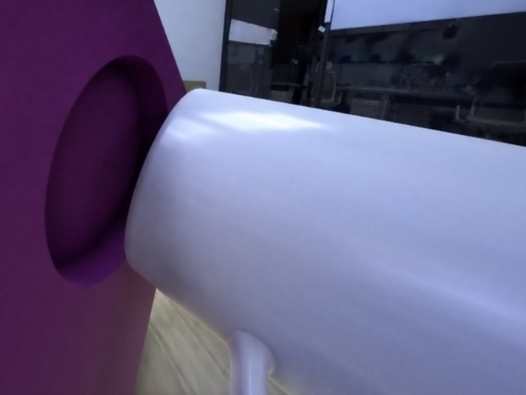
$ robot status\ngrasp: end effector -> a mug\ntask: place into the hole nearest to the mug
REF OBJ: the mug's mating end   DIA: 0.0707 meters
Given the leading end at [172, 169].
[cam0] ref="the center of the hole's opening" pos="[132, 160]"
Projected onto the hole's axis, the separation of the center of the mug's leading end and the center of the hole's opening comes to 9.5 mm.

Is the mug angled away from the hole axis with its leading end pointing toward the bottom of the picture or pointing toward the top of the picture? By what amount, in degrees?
Up, 11°

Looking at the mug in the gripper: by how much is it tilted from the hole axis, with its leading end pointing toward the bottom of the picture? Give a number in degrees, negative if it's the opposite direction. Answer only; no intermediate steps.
-11

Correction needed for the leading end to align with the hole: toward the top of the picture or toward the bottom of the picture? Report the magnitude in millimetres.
Up, 0.1 mm

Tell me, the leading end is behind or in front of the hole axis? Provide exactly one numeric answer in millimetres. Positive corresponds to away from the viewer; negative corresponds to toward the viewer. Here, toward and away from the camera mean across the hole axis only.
+17.9
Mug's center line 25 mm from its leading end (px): [235, 197]
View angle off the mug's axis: 75°
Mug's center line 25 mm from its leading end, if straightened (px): [238, 183]
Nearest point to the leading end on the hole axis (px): [157, 166]
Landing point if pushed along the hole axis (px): [150, 165]
